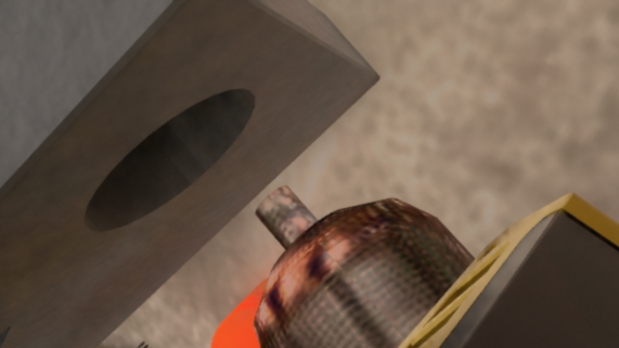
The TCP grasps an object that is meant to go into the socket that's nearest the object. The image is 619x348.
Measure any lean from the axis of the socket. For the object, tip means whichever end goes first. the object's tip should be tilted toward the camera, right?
yes

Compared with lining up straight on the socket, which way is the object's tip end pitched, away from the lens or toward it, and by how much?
Away from the lens, 6°

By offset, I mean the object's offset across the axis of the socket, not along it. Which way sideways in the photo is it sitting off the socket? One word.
right

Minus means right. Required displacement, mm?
8.0 mm
